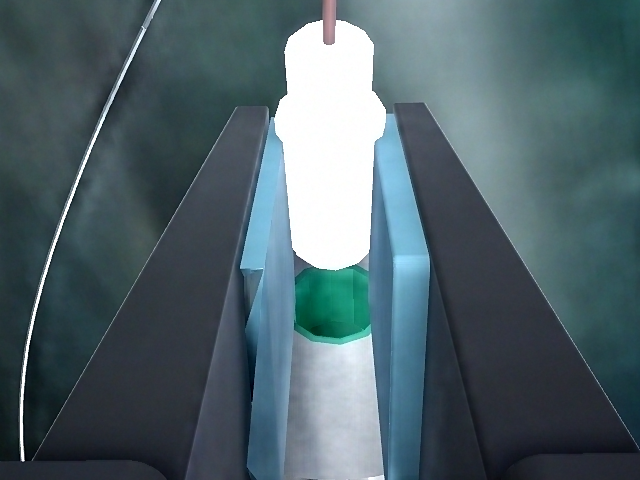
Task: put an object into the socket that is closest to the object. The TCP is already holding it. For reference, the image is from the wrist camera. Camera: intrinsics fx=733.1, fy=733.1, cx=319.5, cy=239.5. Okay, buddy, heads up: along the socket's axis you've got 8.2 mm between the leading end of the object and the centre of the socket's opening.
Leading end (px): (332, 246)
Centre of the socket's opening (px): (334, 301)
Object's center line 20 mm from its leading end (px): (330, 145)
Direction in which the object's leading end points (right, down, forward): [0.03, 0.63, 0.78]
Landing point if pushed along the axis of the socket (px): (334, 283)
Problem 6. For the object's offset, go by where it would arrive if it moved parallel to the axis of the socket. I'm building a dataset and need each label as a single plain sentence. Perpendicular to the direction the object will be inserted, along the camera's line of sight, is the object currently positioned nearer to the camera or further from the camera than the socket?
It is positioned further from the camera.
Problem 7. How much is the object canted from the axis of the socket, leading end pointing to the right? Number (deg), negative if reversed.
-1
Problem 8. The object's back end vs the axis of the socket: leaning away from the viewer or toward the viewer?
Toward
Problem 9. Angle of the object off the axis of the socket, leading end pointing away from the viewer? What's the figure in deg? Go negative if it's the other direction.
6
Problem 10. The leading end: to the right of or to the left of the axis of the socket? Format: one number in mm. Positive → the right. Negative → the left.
0.0
